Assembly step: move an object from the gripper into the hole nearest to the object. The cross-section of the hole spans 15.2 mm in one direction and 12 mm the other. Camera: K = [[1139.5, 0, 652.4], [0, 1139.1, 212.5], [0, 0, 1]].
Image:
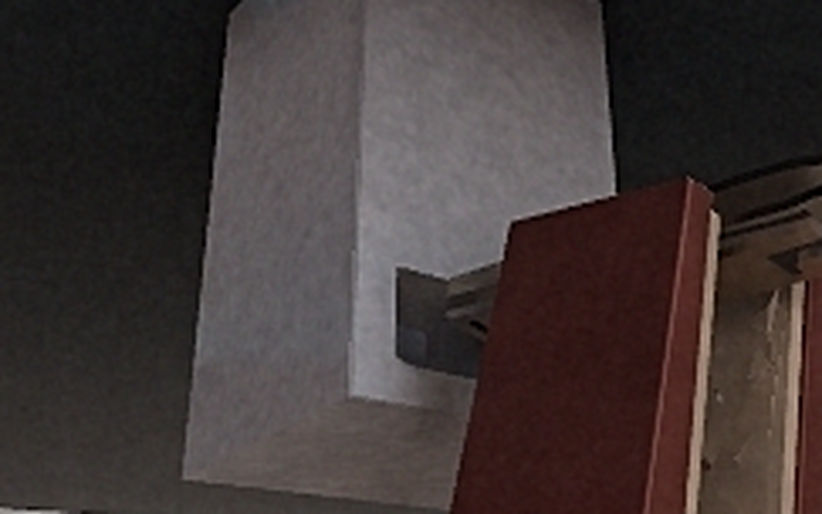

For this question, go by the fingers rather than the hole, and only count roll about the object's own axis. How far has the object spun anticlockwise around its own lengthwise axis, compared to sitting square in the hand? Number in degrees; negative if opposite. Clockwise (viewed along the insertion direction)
-6
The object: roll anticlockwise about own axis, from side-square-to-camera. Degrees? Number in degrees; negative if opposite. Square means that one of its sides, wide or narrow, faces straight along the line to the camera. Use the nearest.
-34
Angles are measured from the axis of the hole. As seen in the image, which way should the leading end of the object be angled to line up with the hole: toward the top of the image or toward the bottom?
bottom
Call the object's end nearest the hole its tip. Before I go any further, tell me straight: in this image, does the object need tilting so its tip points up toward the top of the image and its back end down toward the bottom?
No
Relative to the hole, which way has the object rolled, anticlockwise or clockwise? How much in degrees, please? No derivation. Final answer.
10 degrees clockwise
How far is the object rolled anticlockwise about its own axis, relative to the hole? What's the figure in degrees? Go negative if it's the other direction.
-10
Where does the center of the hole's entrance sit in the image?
(449, 326)
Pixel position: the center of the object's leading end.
(473, 315)
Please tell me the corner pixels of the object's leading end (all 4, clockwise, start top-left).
(448, 276), (506, 308), (497, 354), (437, 323)
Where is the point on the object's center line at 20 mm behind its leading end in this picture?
(600, 282)
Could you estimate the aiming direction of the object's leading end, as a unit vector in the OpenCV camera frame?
[-0.77, 0.23, 0.59]
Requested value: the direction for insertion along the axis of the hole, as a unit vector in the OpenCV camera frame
[-0.71, 0.37, 0.60]
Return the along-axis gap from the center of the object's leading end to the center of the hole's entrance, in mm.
4.5
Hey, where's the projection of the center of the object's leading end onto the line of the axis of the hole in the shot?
(472, 314)
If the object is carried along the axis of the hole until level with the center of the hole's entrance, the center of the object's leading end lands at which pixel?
(450, 327)
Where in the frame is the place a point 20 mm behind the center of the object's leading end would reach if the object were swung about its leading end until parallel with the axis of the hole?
(588, 256)
